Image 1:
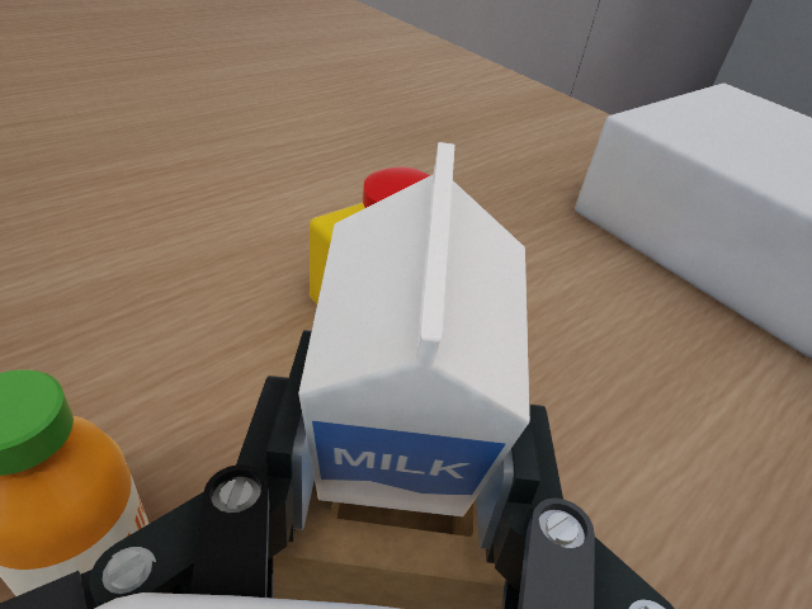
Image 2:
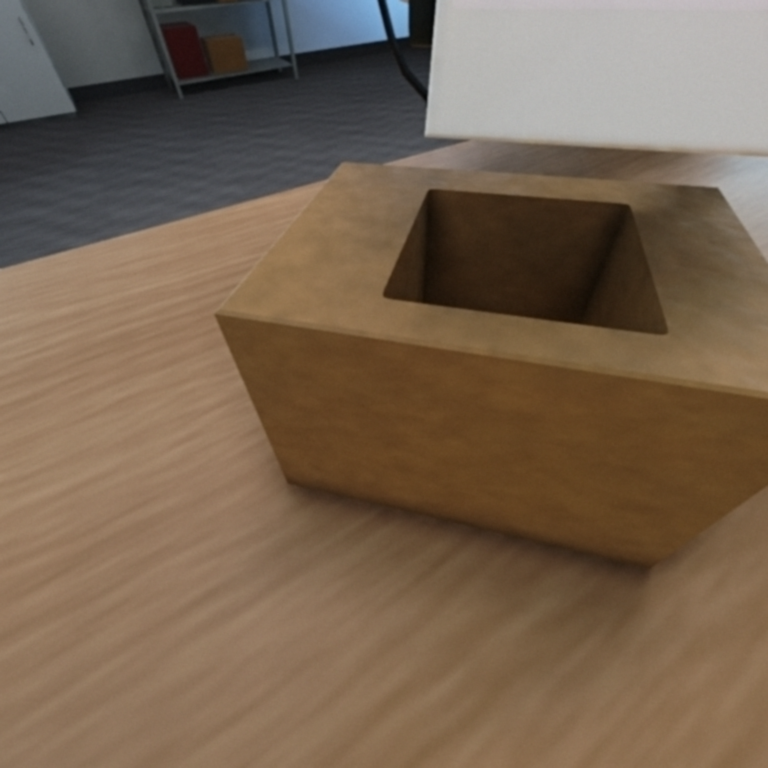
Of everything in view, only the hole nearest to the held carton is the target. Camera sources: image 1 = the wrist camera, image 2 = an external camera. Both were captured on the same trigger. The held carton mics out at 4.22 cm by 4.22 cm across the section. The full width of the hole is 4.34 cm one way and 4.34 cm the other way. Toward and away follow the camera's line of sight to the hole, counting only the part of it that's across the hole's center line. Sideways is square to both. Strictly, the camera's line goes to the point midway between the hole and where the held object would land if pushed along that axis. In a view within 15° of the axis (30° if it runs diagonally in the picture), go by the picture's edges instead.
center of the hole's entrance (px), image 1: (407, 464)
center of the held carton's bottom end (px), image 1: (398, 438)
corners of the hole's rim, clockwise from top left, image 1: (351, 403), (472, 420), (473, 537), (329, 517)
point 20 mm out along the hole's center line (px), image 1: (414, 427)
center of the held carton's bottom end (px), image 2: (574, 142)
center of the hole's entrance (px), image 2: (520, 245)
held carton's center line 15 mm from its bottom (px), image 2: (606, 16)
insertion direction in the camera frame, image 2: [0.03, 0.67, 0.75]
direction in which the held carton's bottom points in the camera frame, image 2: [-0.04, 0.84, 0.55]
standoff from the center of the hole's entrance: 16.9 mm
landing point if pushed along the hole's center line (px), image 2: (545, 240)
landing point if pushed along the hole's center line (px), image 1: (392, 469)
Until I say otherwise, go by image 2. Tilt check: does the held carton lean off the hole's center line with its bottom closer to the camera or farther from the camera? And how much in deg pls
closer, 16 degrees
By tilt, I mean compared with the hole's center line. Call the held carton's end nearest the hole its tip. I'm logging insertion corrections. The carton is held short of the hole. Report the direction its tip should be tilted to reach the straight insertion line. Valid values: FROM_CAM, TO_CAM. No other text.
FROM_CAM
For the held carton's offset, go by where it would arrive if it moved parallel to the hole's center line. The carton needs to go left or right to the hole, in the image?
Left
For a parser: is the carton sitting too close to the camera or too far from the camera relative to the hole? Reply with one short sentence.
It is too far from the camera.
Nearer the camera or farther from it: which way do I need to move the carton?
Nearer the camera.
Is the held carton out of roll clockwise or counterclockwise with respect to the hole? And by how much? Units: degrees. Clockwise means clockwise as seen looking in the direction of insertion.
counterclockwise, 1 degree
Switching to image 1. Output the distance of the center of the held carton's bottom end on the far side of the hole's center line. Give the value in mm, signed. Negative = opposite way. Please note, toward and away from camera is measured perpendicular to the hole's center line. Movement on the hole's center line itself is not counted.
-2.8
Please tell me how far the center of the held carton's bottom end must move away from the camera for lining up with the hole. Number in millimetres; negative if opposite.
2.8
